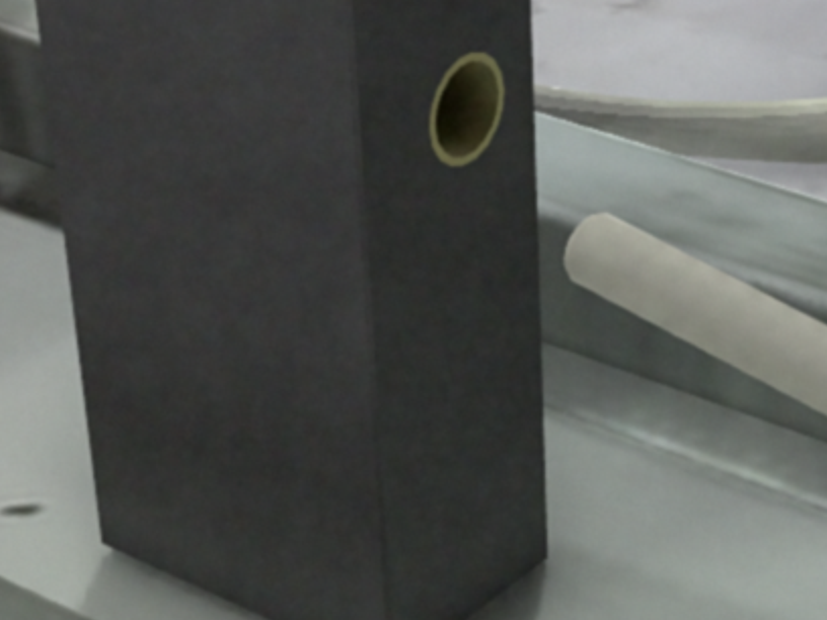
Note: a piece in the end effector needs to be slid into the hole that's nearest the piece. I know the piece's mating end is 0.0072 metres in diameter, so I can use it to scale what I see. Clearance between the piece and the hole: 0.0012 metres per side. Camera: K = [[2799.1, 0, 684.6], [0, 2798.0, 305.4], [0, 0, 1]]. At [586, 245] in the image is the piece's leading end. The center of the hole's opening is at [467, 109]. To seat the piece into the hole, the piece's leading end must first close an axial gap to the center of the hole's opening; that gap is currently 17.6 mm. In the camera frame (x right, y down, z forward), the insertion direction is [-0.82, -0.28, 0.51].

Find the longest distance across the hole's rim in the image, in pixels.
100 px

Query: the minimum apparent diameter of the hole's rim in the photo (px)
58 px

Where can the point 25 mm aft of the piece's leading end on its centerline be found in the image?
[797, 354]

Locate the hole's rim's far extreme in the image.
[494, 119]

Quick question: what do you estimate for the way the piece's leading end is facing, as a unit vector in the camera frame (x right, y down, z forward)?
[-0.77, -0.40, 0.49]

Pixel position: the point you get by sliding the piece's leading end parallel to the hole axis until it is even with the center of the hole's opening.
[441, 196]

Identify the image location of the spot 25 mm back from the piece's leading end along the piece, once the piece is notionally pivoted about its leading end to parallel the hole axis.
[809, 320]

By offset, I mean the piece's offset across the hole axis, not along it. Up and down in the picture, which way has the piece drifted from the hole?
Down

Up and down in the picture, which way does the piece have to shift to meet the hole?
Up
